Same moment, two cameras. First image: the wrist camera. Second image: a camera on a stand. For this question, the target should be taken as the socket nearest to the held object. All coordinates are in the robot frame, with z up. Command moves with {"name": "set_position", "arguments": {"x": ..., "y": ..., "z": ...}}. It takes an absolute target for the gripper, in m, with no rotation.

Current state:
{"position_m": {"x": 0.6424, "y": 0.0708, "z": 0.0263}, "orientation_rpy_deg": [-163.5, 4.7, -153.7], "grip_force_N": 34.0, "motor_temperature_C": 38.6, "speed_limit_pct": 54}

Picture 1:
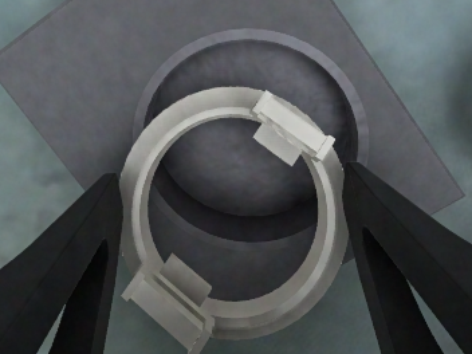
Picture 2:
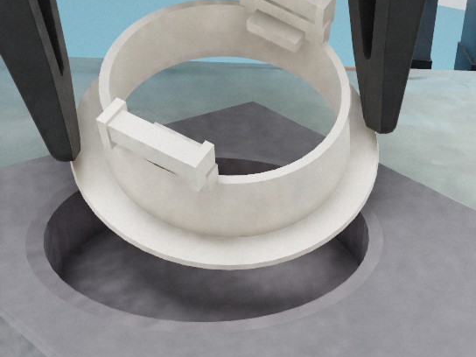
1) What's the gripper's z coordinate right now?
0.0263
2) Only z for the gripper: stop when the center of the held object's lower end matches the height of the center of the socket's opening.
{"name": "set_position", "arguments": {"x": 0.6424, "y": 0.0708, "z": 0.0117}}
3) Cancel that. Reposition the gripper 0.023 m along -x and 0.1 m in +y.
{"name": "set_position", "arguments": {"x": 0.6194, "y": 0.1708, "z": 0.0263}}
